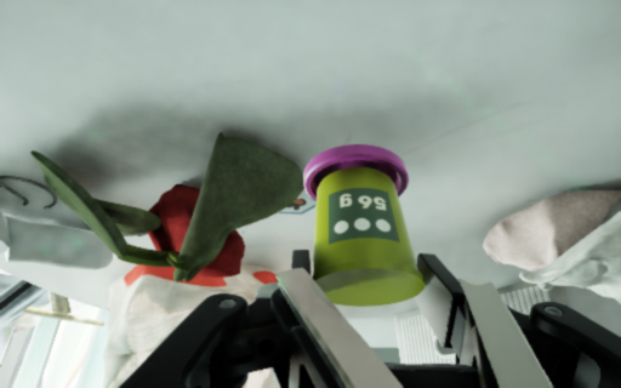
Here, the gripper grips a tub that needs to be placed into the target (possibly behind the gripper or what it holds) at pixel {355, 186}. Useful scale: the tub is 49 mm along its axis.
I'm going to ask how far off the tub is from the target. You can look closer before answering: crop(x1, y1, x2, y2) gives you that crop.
crop(240, 110, 460, 330)
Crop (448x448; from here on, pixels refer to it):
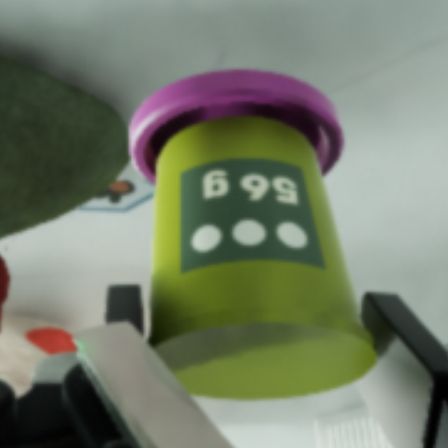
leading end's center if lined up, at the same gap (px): (235, 160)
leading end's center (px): (235, 161)
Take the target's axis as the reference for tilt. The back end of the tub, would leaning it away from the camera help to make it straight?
Yes
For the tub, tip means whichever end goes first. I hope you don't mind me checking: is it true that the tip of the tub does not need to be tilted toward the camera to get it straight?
No
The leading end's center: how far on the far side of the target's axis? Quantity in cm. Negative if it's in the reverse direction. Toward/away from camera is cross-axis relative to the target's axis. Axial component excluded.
0.03
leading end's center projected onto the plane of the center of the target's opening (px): (235, 156)
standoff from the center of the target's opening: 0.13 cm
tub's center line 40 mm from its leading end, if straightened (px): (241, 324)
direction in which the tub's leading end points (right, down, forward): [0.01, -0.84, 0.54]
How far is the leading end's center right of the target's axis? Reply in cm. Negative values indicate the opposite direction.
-0.01
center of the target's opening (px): (235, 155)
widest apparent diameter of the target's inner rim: 181 px
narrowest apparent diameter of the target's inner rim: 95 px
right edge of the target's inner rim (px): (328, 152)
